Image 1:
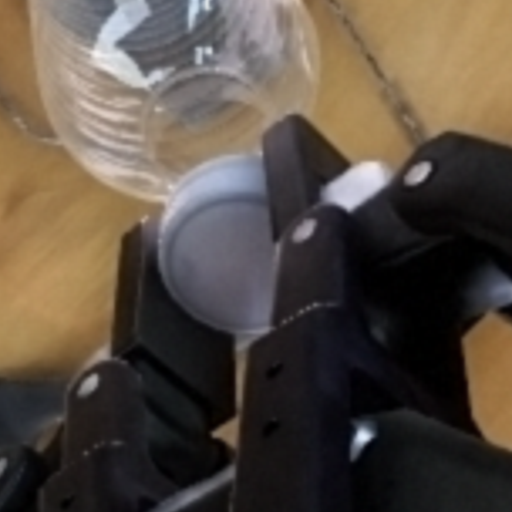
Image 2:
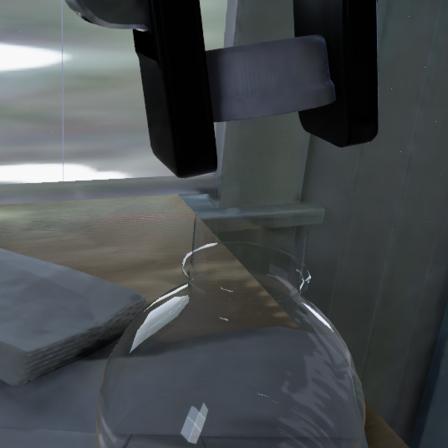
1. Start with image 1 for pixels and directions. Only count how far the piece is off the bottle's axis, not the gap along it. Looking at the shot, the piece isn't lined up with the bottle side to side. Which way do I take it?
Right

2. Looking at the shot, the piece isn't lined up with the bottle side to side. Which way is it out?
Left

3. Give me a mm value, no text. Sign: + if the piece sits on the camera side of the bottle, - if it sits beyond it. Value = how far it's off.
-2.0

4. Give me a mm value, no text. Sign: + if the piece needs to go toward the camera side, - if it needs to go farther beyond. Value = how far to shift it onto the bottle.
2.0

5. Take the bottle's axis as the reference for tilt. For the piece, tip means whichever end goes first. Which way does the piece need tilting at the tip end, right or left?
Left

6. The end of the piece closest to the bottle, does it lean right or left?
It leans right.

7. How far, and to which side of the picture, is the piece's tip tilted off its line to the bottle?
14° to the right

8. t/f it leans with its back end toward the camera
true

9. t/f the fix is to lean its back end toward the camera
false
